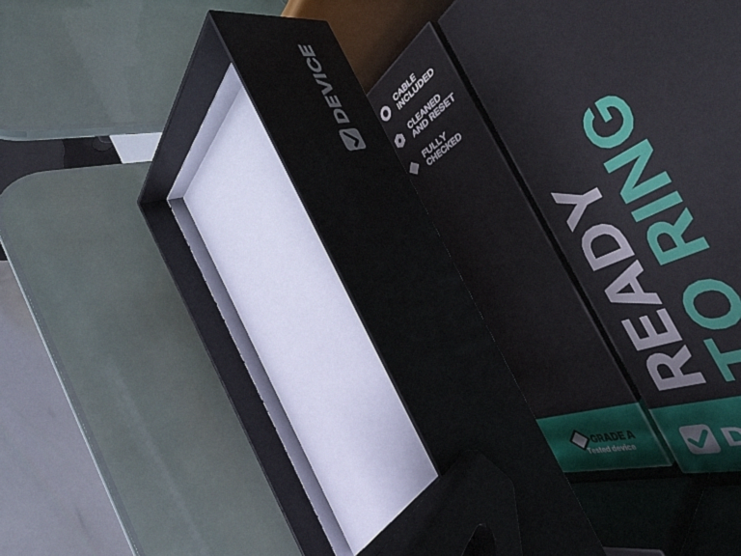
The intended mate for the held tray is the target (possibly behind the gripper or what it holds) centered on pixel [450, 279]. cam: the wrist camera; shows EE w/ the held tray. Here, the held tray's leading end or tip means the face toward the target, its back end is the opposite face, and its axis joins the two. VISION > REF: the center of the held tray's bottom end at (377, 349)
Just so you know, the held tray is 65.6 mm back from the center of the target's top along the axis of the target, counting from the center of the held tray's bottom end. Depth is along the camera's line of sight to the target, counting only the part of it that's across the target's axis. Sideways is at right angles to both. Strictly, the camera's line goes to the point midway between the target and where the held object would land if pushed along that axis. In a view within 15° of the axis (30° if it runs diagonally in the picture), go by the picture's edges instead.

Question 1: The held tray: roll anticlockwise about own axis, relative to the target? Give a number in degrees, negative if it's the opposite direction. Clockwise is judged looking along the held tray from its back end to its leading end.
-1
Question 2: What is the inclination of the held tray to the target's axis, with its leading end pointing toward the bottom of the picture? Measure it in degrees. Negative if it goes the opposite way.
-1
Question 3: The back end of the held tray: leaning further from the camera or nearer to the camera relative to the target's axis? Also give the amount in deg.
1° further
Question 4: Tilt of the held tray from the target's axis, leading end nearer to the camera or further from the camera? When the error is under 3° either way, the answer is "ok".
ok
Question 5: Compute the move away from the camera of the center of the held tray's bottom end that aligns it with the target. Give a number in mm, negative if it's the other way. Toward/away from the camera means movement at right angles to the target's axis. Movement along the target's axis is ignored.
9
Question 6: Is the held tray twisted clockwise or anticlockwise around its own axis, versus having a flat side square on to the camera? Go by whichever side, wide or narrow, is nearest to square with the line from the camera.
Clockwise
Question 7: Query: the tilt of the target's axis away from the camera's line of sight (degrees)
39
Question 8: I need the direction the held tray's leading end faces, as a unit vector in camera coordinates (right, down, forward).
[0.70, -0.30, 0.65]
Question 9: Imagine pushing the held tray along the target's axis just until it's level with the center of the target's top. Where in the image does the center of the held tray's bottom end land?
(476, 295)
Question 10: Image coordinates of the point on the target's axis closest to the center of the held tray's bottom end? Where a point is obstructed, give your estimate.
(350, 326)
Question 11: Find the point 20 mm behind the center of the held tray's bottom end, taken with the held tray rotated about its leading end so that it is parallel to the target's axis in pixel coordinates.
(336, 372)
